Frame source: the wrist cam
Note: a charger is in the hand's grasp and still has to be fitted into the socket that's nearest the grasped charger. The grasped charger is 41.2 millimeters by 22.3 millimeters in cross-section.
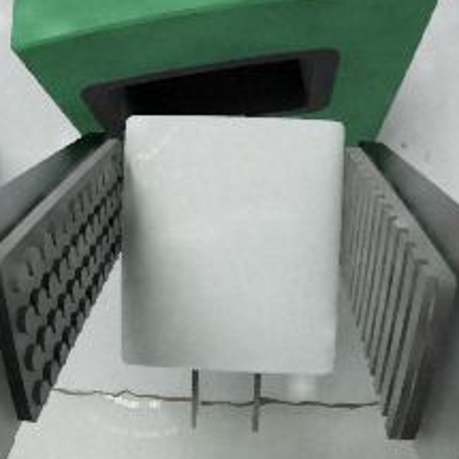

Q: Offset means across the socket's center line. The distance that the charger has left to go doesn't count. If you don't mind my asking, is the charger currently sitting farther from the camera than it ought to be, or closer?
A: closer
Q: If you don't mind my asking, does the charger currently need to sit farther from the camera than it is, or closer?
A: farther
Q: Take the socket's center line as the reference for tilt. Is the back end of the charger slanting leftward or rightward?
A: It slants leftward.
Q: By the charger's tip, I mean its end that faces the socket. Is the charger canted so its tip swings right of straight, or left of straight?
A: Right
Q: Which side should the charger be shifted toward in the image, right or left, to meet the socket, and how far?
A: Left, 4 mm
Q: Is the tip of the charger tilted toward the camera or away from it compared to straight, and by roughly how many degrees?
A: Toward the camera, 15°
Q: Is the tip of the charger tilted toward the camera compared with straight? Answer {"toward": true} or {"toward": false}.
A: {"toward": true}
